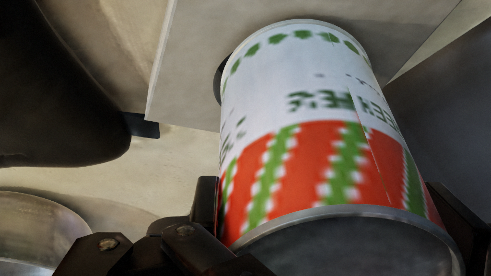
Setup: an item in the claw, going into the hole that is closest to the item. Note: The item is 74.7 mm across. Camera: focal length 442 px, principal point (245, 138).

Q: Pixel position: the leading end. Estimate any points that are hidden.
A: (295, 89)
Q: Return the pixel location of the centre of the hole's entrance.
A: (282, 87)
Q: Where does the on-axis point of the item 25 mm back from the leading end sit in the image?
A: (301, 119)
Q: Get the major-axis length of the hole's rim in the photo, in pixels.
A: 141 px
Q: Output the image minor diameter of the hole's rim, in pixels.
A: 92 px
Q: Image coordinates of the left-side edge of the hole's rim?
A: (214, 94)
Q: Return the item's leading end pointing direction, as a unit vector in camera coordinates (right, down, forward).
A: [-0.01, -0.63, 0.78]
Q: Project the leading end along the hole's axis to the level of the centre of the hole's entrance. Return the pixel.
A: (293, 66)
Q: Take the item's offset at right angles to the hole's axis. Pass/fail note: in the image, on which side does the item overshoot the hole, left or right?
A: Right
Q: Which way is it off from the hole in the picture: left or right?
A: Right
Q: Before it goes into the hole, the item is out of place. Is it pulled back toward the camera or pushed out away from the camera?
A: Pulled back
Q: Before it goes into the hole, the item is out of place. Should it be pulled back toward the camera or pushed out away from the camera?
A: Pushed out
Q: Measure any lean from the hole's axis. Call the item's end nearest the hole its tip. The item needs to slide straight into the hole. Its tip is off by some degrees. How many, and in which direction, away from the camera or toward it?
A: 17 degrees, away from the camera.
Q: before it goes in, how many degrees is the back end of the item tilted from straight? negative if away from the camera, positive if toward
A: +17°
